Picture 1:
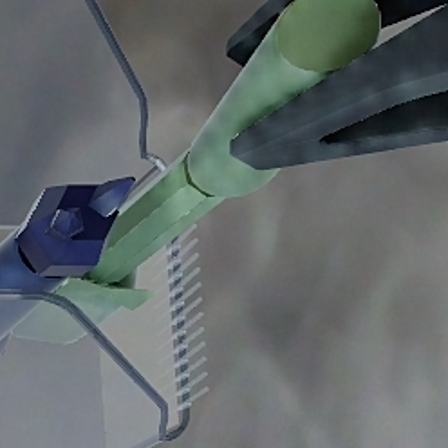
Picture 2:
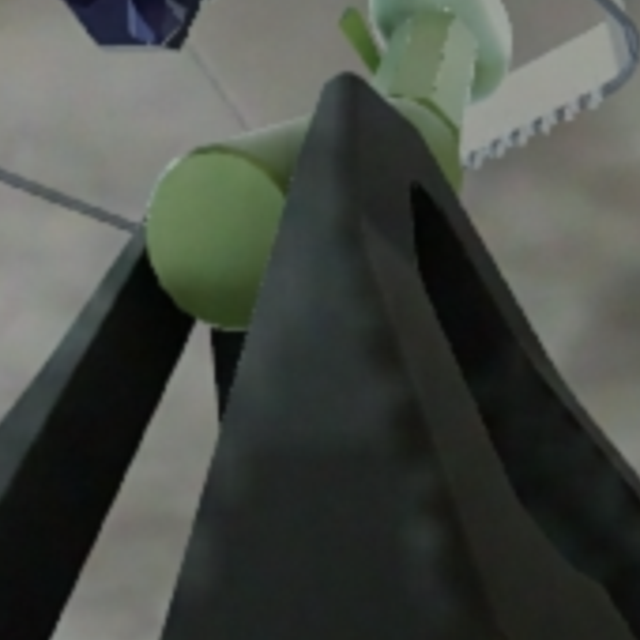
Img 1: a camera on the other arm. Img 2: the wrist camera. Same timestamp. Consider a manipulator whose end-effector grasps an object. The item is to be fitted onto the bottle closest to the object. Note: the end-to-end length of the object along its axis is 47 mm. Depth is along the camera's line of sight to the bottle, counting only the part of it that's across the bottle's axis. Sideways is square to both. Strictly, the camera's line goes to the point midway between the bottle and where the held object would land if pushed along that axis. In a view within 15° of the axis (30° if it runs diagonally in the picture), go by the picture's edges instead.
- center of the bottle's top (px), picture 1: (212, 168)
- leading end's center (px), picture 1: (234, 156)
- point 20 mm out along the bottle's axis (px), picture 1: (276, 114)
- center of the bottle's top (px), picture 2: (405, 144)
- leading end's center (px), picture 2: (390, 170)
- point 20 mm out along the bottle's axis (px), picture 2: (387, 207)
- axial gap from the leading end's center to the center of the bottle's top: 7.0 mm
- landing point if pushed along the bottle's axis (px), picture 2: (396, 150)
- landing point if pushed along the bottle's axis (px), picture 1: (213, 173)
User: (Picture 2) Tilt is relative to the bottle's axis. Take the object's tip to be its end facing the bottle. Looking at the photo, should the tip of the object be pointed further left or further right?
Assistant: It should be pointed further left.
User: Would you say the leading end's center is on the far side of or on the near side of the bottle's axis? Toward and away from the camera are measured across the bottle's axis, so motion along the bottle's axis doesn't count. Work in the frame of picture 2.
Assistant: far side
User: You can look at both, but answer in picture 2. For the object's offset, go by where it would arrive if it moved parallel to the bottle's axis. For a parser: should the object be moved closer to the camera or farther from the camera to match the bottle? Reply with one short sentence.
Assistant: It should be moved closer to the camera.
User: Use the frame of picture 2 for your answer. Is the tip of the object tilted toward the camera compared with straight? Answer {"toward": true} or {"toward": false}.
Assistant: {"toward": false}
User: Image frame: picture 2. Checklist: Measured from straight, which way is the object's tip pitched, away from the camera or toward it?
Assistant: The tip is pitched 11° away from the camera.
